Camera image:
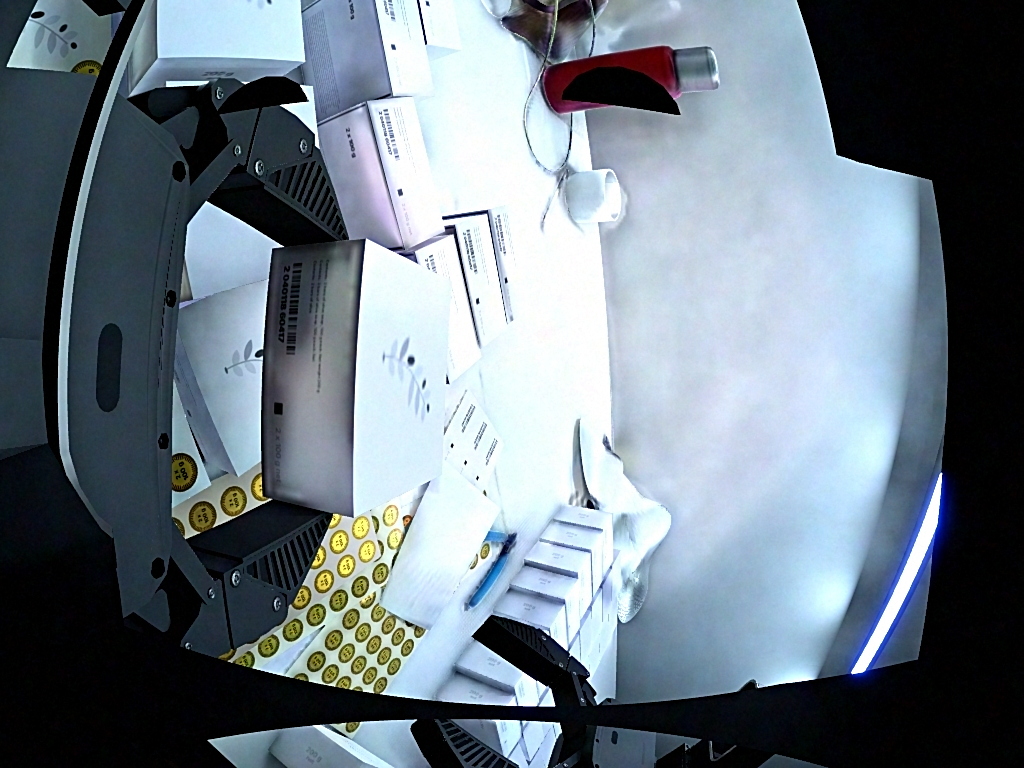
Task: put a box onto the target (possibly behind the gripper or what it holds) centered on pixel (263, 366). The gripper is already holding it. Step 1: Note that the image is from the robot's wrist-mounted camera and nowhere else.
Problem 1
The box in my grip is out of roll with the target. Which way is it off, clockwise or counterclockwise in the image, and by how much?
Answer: Clockwise, by 26°.
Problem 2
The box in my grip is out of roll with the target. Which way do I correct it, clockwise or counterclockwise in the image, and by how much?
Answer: Counterclockwise, by 26°.
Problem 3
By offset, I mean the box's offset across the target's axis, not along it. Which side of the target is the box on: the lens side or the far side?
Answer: the lens side
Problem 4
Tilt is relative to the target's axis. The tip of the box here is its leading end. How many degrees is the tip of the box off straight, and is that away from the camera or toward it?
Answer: 16°, toward the camera
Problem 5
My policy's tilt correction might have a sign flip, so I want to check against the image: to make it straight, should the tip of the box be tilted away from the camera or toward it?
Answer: The tip should be tilted away from the camera.
